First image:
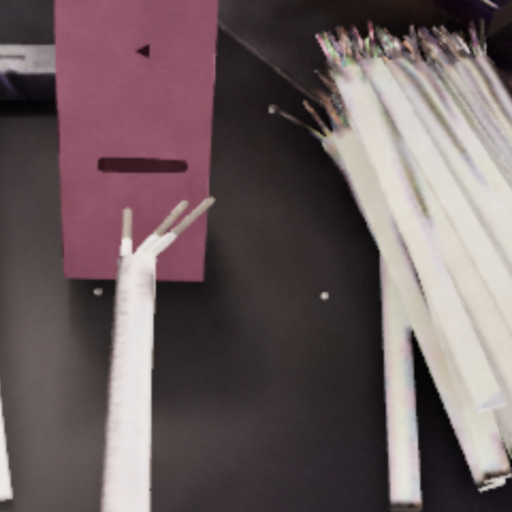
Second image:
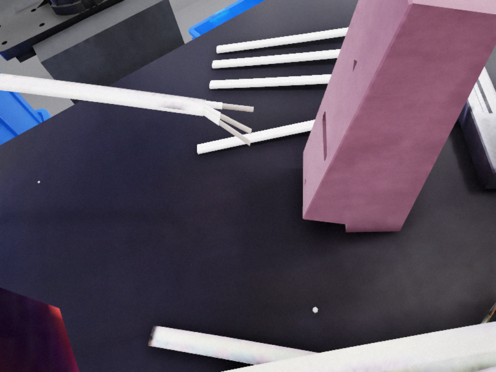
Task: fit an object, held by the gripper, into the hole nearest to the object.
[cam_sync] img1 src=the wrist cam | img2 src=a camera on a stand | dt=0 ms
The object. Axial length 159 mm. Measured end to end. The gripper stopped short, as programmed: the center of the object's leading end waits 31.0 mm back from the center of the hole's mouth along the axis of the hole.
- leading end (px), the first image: (169,205)
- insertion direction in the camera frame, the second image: [0.99, 0.12, 0.02]
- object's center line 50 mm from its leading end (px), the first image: (172,341)
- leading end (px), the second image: (251,125)
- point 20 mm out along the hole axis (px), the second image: (277,129)
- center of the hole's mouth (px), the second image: (324,135)
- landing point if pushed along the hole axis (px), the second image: (331,135)
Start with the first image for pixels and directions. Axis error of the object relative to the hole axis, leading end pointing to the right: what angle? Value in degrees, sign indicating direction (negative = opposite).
-0.7
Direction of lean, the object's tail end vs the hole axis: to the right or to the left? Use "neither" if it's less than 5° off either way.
neither
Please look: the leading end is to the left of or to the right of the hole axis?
right
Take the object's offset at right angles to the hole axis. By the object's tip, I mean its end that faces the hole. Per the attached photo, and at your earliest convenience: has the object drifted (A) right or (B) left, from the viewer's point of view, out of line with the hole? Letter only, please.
A
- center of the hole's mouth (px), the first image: (142,165)
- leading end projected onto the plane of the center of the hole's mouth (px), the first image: (169,140)
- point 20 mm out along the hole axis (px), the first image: (141,206)
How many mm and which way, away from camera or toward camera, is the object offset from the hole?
8.3 mm toward the camera.
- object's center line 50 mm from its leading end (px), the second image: (122,110)
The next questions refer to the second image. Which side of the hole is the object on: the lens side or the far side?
the lens side
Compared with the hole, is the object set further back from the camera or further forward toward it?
Further forward
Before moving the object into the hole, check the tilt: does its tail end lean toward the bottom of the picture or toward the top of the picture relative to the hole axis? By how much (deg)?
down, 0.6°
